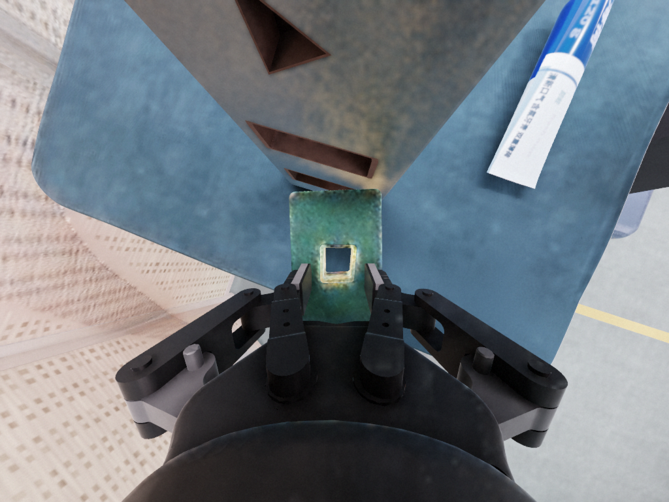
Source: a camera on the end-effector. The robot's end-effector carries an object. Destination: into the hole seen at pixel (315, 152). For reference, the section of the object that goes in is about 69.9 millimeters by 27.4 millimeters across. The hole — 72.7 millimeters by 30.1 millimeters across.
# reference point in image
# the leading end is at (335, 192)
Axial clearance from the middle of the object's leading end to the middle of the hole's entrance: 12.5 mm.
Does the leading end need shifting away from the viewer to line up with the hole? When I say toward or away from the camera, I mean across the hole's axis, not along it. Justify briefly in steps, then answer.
Leading end at (335, 192), hole at (315, 152)
Gap along the axis ≈ 12.5 mm
Pushed straight in, it lands at (340, 177)
Its miss has a component of 13.8 px away from the viewer
Scale that way ≈ 0.47 px/mm
Offset = 13.8 / 0.47 = 29.4 mm
Answer: No
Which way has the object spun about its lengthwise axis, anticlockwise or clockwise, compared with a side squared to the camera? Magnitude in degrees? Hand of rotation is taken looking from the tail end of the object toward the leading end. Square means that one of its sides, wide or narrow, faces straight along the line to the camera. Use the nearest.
Anticlockwise, 1 degree
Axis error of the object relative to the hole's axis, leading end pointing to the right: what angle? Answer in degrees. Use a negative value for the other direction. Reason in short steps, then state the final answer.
Leading end at (335, 192)
50 mm back along its center line: (336, 253)
If it were straight, that would be at (317, 251)
The difference has a component of 19.9 px to the right
At about 1.2 px/mm, that's 19.9 / 1.2 = 16.6 mm
Its tail end leans asin(16.6 / 50) = 19° that way, so its leading end points to the left
Answer: -19
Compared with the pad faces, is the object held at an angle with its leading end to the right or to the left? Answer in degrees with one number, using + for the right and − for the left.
-1
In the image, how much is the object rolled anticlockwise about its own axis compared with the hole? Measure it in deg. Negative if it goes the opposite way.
-3
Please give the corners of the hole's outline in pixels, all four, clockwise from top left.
(251, 123), (372, 158), (366, 176), (270, 148)
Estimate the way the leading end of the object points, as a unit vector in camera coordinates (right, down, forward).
[-0.02, -0.99, -0.14]
